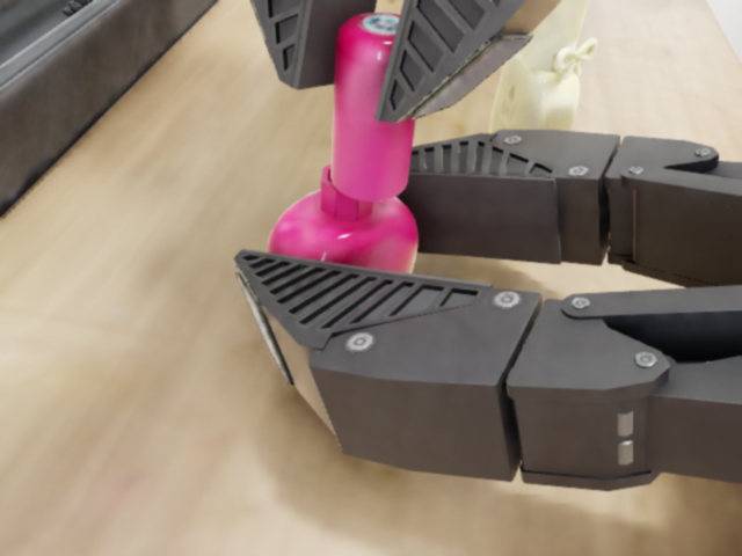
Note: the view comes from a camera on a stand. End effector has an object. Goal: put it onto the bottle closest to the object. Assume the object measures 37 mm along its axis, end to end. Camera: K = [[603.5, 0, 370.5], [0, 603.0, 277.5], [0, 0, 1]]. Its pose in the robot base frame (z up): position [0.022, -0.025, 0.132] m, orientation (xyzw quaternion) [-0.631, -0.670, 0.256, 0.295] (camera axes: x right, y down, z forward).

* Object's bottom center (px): [369, 179]
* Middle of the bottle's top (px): [348, 175]
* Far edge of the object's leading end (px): [370, 157]
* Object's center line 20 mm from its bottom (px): [375, 101]
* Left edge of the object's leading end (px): [330, 176]
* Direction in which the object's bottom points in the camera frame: [-0.07, 0.70, 0.71]
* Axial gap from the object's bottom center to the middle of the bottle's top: 2 mm
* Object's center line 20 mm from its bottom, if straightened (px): [375, 101]
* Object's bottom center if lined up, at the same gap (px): [349, 170]
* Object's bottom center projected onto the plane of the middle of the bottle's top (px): [368, 185]
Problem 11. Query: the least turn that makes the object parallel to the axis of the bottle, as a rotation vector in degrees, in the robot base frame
[0, -1, 0]
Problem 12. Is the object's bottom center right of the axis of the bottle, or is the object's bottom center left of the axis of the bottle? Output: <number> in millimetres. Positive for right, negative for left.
5
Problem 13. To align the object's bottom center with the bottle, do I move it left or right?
Left
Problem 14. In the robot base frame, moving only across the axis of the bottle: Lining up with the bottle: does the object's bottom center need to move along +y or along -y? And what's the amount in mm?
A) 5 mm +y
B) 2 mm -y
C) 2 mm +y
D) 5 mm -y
D
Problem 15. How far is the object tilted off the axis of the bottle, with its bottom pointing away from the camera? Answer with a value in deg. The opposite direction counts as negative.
1
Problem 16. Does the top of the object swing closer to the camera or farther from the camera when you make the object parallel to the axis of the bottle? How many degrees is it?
1° farther
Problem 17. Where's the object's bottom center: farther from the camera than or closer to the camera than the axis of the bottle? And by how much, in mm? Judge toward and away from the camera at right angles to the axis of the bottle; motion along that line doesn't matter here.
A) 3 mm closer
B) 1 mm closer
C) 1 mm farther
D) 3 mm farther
A
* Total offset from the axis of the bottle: 6 mm
